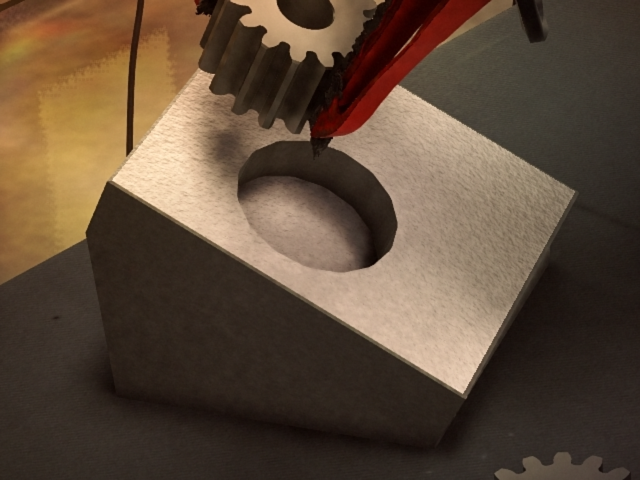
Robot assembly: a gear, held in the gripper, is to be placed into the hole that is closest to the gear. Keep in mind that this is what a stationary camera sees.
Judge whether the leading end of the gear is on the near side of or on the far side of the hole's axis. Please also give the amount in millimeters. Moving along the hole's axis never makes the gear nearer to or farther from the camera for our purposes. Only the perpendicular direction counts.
10 mm to the far side
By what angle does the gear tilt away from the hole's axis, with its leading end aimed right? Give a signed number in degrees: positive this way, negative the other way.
0
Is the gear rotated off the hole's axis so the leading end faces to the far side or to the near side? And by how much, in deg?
0°
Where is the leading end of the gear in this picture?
(274, 74)
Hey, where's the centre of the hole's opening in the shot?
(317, 204)
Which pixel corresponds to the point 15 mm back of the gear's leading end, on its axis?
(292, 34)
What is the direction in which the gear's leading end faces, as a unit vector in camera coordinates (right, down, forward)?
[-0.33, 0.62, 0.71]
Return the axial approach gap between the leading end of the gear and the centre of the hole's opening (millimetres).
25
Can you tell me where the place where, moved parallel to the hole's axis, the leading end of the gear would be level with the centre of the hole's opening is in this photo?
(244, 137)
